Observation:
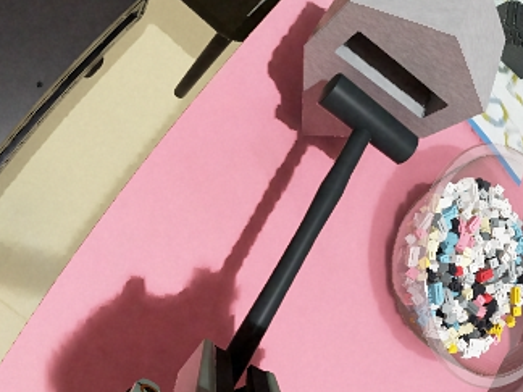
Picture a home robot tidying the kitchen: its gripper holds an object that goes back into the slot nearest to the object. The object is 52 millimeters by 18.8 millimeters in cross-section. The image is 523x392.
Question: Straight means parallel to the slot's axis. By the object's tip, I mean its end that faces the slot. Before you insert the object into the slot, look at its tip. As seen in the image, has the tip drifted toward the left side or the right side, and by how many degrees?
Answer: The right side, 2 degrees
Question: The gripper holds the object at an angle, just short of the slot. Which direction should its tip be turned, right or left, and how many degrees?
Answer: Left, 2 degrees
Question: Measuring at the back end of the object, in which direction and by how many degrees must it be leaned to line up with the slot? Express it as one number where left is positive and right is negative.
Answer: -2°
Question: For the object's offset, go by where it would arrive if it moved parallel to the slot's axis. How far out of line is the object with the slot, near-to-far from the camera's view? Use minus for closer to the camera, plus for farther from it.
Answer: +16.6 mm
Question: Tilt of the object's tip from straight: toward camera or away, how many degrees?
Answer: Toward, 4°
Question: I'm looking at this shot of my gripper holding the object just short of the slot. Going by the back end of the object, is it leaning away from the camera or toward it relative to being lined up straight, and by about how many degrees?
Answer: Away from the camera, 4°
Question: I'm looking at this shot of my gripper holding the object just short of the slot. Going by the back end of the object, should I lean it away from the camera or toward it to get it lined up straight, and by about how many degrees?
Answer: Toward the camera, 4°
